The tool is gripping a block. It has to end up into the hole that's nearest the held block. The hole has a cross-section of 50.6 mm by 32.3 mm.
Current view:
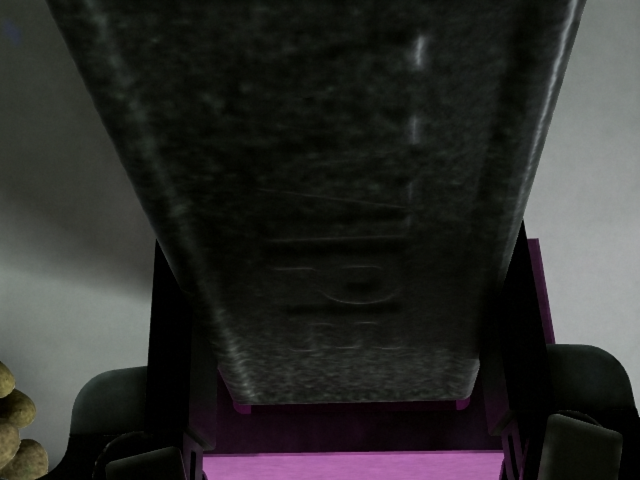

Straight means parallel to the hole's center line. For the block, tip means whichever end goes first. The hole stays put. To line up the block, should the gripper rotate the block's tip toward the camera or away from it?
Rotate the tip 5° away from the camera.

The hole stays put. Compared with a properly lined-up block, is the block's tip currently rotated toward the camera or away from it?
The tip is rotated 5° toward the camera.

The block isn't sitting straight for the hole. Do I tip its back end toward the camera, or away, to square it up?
Toward
